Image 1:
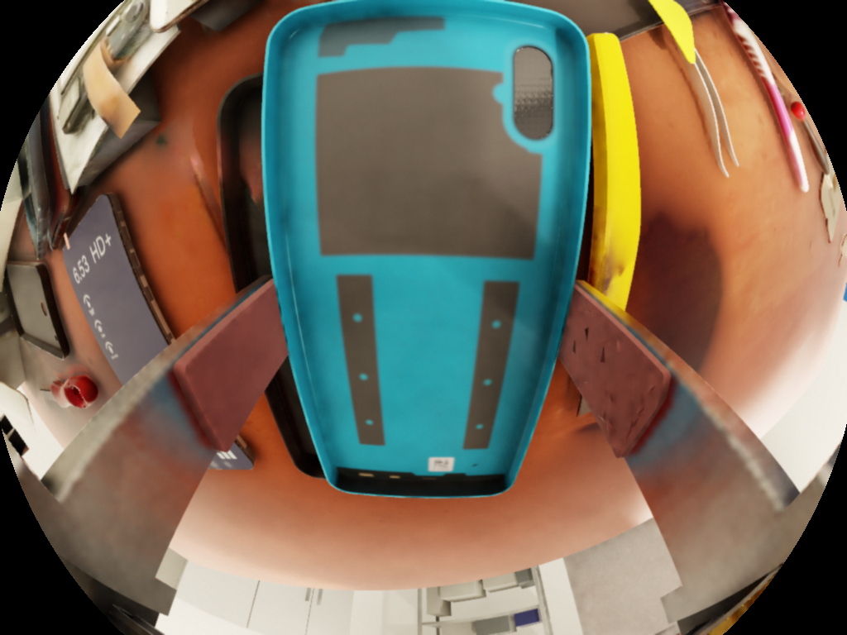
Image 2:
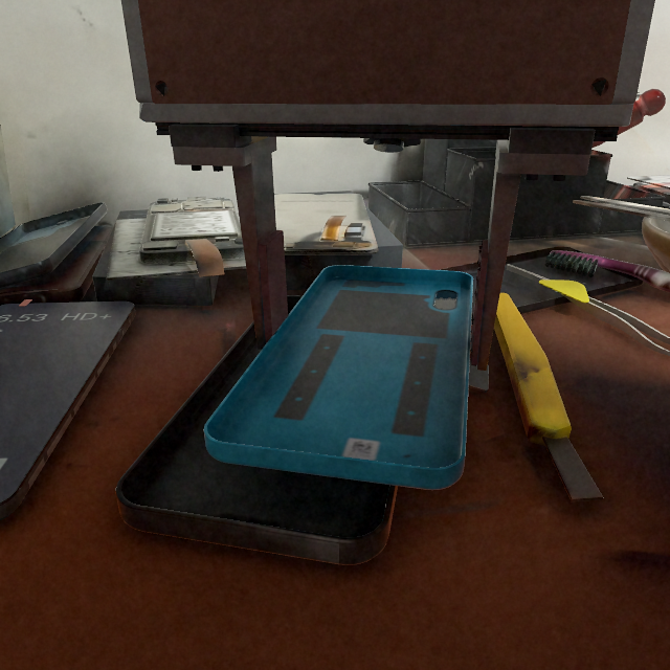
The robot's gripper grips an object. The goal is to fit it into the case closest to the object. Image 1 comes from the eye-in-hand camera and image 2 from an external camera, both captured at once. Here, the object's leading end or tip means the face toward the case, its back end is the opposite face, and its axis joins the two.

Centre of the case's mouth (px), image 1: [352, 333]
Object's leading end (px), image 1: [423, 309]
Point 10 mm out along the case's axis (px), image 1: [345, 349]
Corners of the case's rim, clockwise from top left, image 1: [220, 88], [486, 57], [457, 482], [301, 475]
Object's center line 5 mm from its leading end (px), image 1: [422, 317]
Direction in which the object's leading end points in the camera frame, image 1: [0.01, -0.43, 0.90]
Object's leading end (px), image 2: [371, 351]
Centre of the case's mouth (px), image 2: [311, 375]
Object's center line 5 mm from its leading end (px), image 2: [371, 340]
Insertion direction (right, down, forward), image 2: [0.00, 0.91, 0.42]
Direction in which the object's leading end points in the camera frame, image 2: [0.02, 0.91, 0.42]
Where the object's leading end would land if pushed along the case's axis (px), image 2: [371, 368]
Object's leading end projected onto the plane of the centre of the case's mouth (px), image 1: [422, 299]
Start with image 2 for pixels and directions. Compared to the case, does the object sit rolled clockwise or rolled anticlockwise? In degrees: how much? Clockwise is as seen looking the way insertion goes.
Clockwise, 1 degree
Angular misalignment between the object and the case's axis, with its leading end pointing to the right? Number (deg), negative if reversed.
1
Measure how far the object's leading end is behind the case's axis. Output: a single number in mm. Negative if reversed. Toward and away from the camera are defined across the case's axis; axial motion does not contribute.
6.9
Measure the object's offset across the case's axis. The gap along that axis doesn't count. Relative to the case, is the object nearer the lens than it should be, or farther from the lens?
Farther
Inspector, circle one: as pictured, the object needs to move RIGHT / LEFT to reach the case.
Left
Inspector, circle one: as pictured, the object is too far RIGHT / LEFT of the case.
Right
